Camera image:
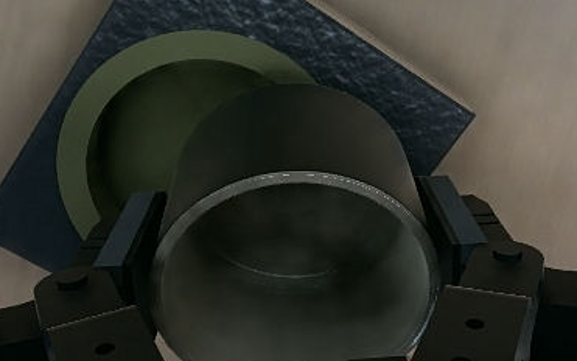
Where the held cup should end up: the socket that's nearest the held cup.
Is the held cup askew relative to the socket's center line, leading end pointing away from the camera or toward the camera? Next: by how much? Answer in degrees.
Toward, 10°
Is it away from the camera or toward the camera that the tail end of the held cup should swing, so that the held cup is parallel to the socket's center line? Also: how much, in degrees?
Toward, 10°
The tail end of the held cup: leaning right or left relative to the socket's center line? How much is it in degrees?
Right, 1°
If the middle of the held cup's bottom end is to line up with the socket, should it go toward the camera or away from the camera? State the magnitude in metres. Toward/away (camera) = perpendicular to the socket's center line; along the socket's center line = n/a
Away, 0.0035 m
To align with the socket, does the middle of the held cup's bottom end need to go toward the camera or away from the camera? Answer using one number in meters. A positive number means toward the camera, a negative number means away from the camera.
-0.0035
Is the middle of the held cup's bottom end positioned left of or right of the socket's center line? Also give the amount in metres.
Right, 0.0214 m
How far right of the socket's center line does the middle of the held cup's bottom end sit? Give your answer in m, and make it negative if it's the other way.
+0.0214
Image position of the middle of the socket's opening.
(205, 172)
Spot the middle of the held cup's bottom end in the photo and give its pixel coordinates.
(292, 185)
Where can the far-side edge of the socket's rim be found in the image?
(196, 275)
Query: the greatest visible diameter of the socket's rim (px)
235 px
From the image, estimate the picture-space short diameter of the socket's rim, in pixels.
215 px
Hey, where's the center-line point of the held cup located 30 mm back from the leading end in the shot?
(295, 267)
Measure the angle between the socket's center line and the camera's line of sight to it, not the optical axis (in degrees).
23°
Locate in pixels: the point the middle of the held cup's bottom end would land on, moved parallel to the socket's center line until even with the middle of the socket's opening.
(292, 167)
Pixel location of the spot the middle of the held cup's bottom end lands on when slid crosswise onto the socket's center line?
(200, 191)
